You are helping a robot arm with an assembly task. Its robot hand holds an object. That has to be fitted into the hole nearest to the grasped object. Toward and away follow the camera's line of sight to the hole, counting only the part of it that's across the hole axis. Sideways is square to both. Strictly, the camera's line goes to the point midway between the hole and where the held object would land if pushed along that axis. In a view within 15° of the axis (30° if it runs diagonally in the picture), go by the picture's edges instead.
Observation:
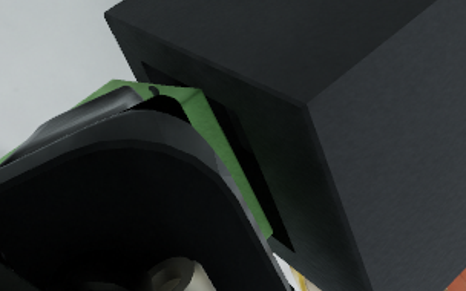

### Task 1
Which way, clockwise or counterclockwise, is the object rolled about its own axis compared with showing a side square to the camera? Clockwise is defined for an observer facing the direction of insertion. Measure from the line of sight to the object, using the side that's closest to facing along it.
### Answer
clockwise
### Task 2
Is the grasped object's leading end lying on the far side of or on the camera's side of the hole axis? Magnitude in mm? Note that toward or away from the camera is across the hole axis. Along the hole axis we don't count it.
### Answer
0 mm
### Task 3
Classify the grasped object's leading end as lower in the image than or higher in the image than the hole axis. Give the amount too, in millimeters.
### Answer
higher, 4 mm
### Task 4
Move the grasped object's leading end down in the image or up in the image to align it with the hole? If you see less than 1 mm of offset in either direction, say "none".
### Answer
down
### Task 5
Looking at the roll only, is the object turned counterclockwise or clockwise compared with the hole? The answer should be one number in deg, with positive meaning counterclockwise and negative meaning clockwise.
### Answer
10
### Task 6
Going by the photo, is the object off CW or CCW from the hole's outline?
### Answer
It's off 10° CCW.
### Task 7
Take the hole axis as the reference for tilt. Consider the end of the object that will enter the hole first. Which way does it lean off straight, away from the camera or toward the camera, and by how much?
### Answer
Away from the camera, 8°
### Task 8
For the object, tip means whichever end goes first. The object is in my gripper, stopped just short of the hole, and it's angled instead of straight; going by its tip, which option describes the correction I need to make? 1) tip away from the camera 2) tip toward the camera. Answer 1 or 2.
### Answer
2
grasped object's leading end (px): (190, 150)
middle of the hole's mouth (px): (214, 153)
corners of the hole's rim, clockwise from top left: (138, 59), (236, 111), (298, 256), (199, 181)
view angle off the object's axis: 67 degrees
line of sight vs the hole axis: 74 degrees
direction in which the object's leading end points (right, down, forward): [0.70, -0.54, 0.46]
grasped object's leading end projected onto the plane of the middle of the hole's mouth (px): (204, 139)
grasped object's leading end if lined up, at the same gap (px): (201, 163)
